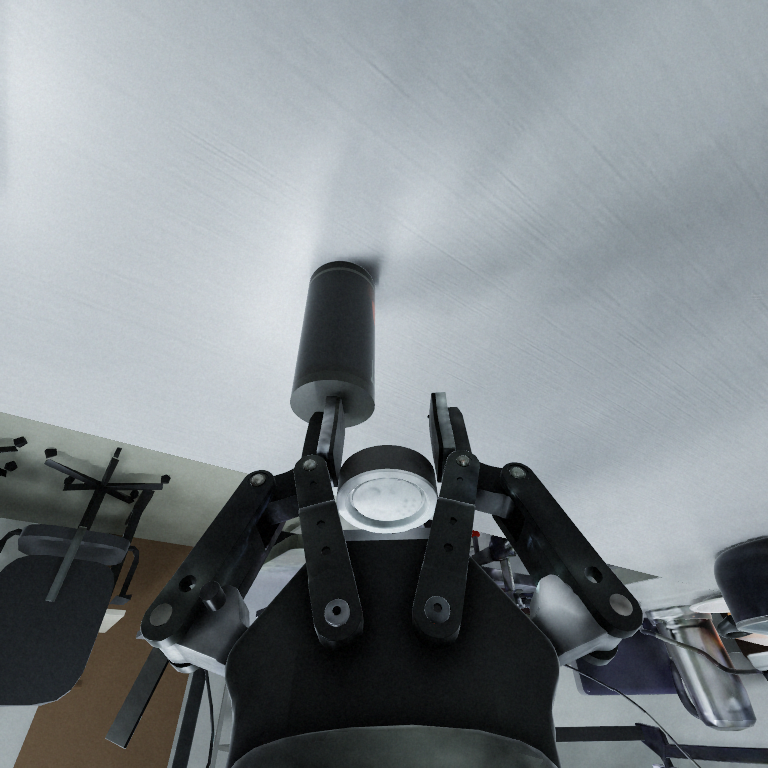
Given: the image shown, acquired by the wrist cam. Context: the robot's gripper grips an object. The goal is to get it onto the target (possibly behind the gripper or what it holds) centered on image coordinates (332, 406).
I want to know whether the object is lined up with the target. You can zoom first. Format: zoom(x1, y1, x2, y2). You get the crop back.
zoom(210, 270, 540, 600)
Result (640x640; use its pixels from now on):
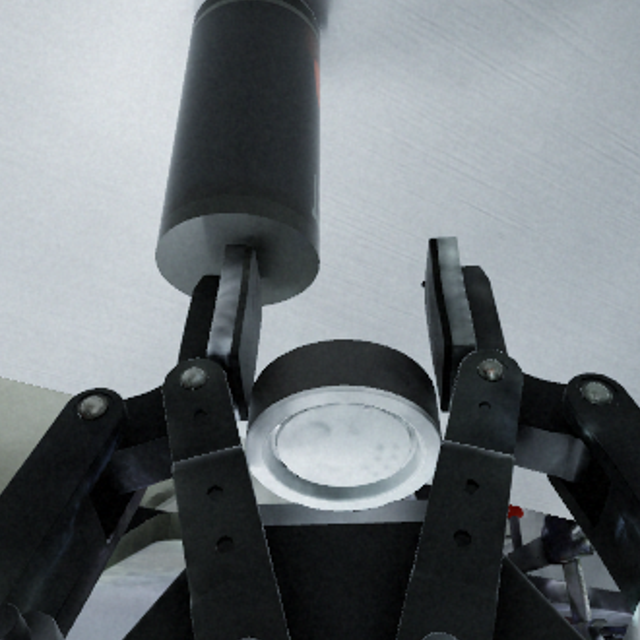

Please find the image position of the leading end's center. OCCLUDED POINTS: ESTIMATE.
(343, 404)

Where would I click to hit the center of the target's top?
(238, 264)

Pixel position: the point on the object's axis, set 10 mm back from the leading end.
(343, 443)

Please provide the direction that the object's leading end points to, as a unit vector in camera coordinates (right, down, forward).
[0.00, -0.60, 0.80]

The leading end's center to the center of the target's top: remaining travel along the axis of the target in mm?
37 mm

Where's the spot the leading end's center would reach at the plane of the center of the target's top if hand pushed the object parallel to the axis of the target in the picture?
(340, 263)

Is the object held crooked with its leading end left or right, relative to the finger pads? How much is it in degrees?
0°

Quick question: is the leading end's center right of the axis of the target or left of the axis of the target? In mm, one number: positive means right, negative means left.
25

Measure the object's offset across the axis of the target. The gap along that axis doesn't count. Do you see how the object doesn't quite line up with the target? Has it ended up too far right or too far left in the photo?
It's ended up too far right.

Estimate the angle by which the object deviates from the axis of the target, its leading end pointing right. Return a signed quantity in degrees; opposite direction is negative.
1

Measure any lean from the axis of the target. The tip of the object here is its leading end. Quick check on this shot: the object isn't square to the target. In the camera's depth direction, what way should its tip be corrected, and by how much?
Toward the camera, 14°

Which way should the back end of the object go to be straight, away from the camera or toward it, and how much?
Away from the camera, 14 degrees.
